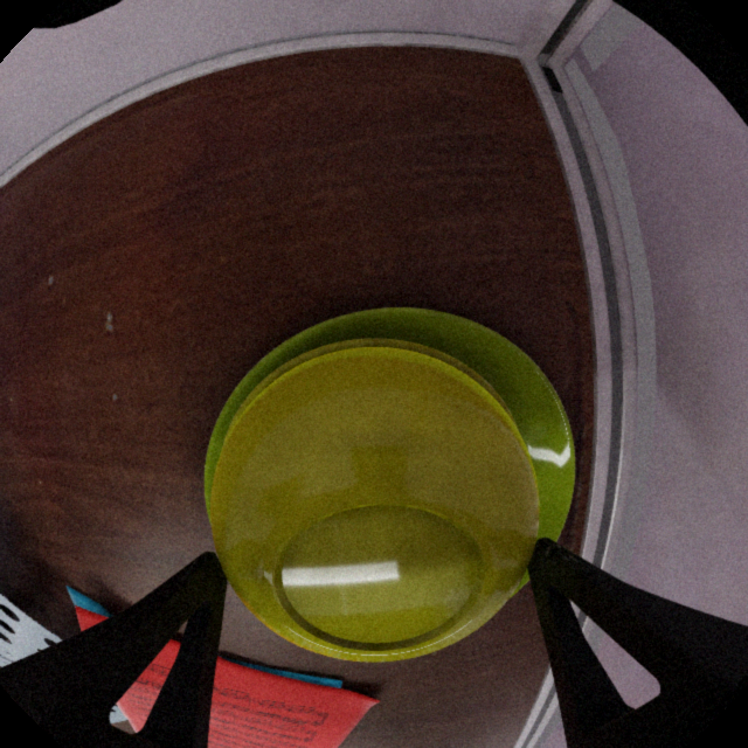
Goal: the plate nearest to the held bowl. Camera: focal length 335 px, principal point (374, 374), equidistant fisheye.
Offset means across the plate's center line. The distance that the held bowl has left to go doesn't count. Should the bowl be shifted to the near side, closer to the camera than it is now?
No

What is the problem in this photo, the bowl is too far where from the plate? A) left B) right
A

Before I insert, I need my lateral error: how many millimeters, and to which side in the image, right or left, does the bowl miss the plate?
8.4 mm, left

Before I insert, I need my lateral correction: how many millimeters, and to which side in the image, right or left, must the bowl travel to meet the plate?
8.4 mm, right
